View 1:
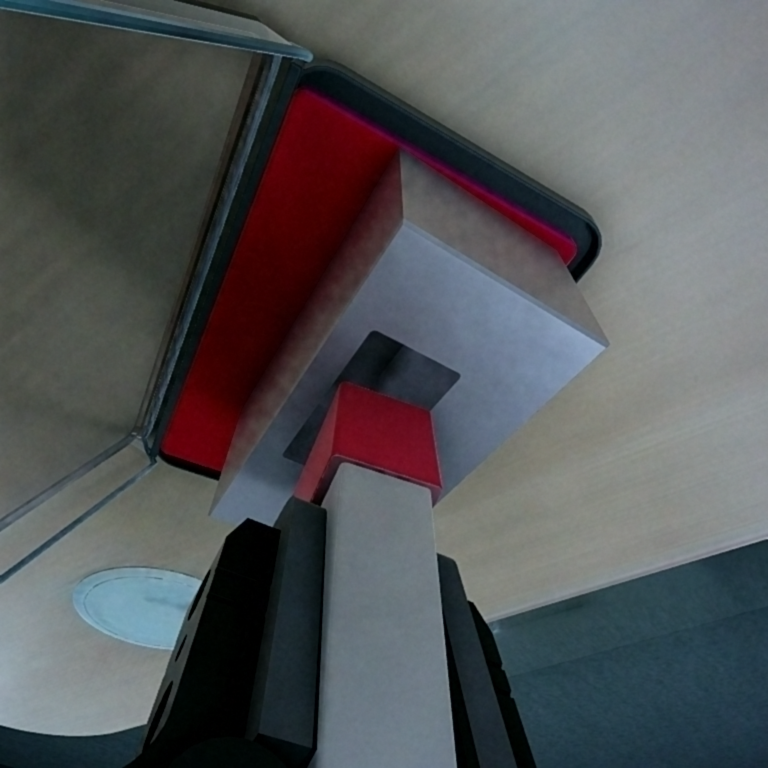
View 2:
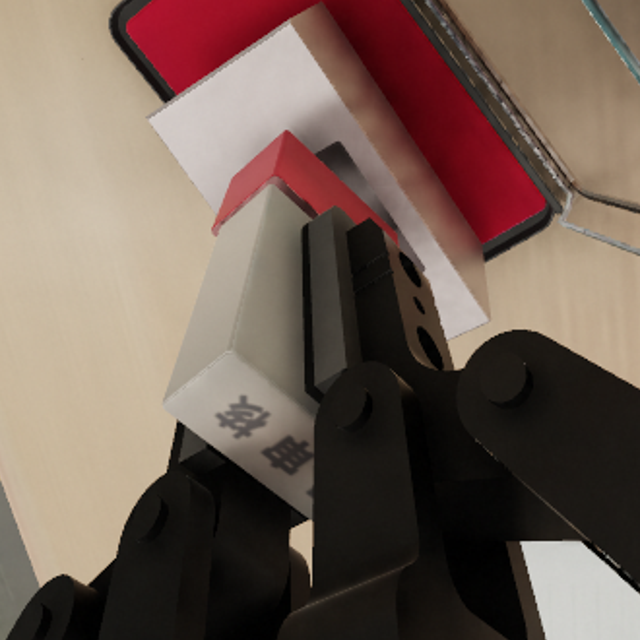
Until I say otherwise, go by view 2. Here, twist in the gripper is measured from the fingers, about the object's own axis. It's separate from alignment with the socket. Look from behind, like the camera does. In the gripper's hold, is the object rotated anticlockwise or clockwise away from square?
It's rotated anticlockwise by 7 degrees.
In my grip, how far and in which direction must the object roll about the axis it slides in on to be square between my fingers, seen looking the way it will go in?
7° clockwise
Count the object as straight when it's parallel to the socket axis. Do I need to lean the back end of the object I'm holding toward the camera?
Yes.
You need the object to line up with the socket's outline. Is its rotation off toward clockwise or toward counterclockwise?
It's off toward counterclockwise.
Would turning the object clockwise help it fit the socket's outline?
Yes.
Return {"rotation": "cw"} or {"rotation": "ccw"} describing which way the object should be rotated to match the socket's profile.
{"rotation": "cw"}
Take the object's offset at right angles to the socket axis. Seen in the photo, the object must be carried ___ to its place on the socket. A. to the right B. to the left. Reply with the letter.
A
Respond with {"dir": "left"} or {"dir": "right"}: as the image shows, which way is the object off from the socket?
{"dir": "left"}
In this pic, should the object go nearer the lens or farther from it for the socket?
Farther
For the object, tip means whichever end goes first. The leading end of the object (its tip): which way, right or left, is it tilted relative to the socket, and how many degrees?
Left, 9°
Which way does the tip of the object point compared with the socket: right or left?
Left
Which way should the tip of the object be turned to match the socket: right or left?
Right
